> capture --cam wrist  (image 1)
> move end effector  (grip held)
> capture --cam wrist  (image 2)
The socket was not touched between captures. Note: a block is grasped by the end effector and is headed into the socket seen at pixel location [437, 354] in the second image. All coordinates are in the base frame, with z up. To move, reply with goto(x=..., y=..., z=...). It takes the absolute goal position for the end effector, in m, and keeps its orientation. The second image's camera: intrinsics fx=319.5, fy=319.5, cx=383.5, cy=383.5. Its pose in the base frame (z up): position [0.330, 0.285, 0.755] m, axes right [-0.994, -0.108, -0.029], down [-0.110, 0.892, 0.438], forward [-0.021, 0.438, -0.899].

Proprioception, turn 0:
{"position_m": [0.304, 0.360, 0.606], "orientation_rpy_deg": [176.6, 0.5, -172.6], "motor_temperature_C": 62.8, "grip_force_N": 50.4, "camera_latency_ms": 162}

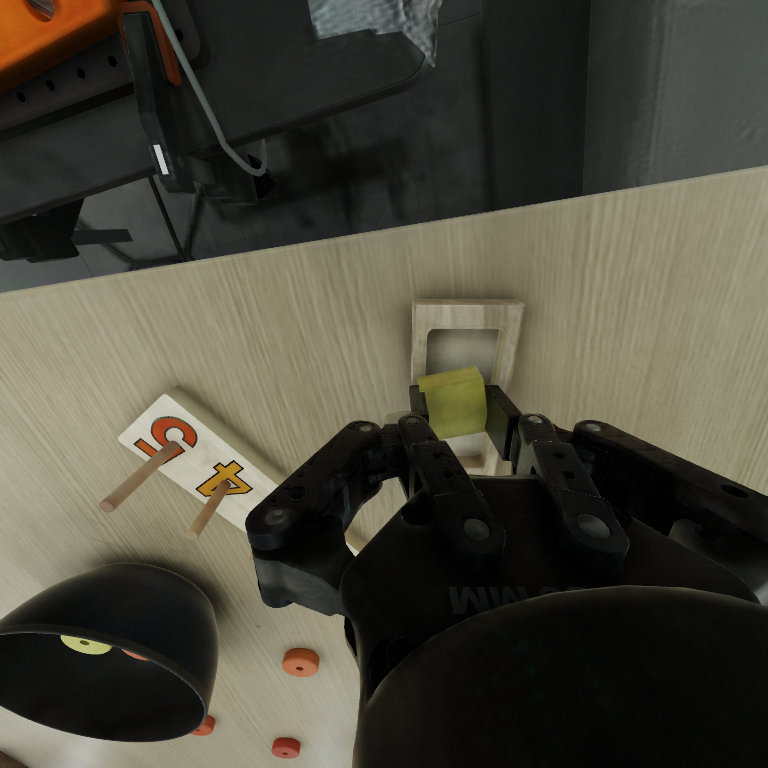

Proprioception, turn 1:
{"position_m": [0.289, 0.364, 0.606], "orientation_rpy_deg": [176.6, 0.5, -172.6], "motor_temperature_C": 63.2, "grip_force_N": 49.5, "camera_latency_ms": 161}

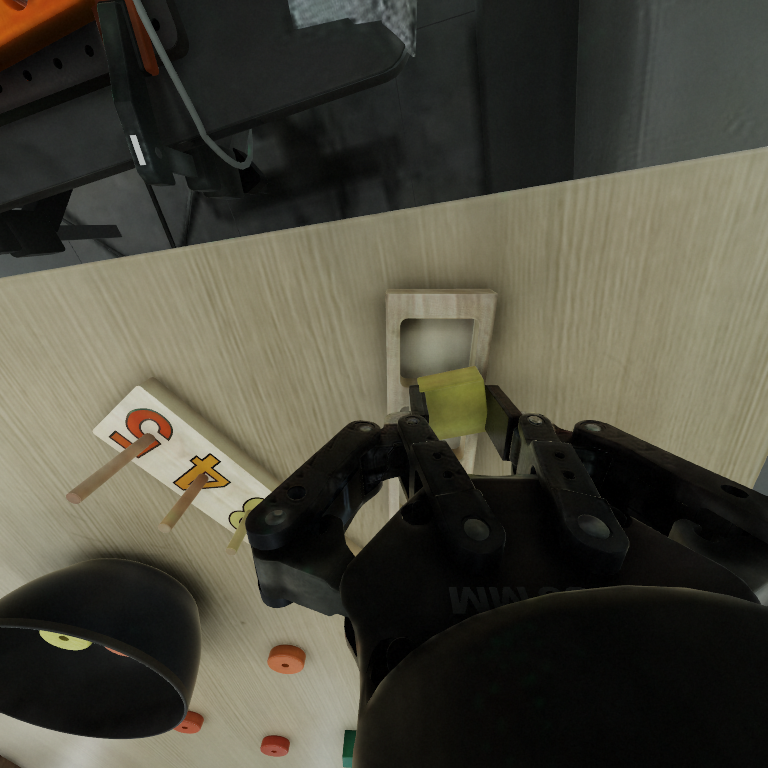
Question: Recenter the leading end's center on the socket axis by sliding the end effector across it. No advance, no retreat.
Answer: goto(x=0.300, y=0.342, z=0.606)

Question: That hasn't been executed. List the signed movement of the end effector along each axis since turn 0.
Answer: [-0.015, 0.004, 0.000]

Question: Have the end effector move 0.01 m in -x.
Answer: goto(x=0.279, y=0.364, z=0.606)
